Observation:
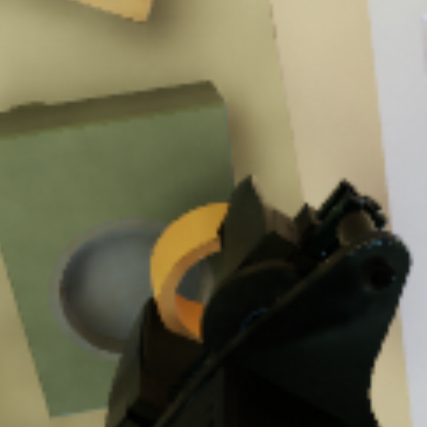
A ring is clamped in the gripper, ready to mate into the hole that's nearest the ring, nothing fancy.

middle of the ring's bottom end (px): (218, 261)
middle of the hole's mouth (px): (133, 294)
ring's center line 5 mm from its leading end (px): (222, 272)
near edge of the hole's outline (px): (119, 228)
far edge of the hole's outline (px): (145, 353)
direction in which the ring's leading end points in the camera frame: [-0.22, -0.59, 0.77]
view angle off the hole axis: 28.4°
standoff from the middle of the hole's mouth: 10.1 mm
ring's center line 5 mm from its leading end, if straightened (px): (221, 269)
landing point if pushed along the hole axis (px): (214, 247)
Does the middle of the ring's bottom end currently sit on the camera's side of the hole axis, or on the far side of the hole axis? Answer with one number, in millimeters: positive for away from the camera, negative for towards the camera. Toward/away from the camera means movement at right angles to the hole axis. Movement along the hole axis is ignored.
-11.0
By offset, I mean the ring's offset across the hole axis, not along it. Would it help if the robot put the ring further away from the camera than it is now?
Yes
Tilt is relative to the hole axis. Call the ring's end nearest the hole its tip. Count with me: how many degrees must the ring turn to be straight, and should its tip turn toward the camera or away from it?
11.6 degrees, away from the camera.
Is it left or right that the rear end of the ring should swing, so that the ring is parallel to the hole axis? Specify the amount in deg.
left, 3.7°
